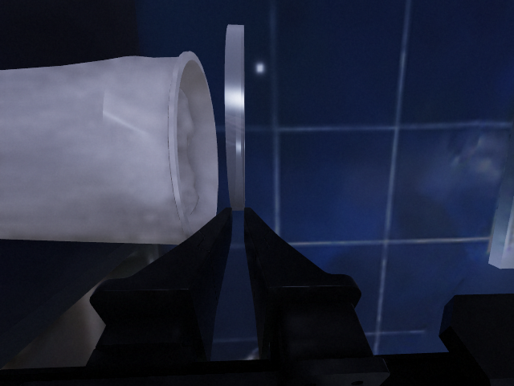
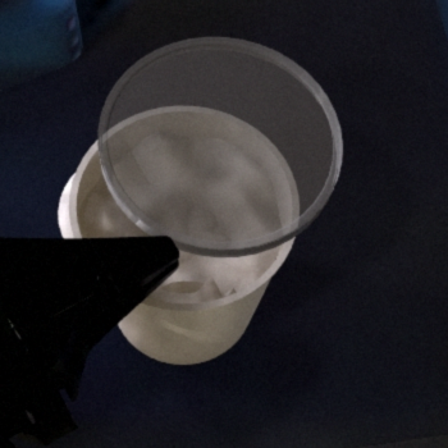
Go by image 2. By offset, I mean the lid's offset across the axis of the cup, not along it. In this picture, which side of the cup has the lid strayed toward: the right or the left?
It has strayed toward the right.
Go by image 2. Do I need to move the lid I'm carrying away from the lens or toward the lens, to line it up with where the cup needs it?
I need to move it toward the lens.
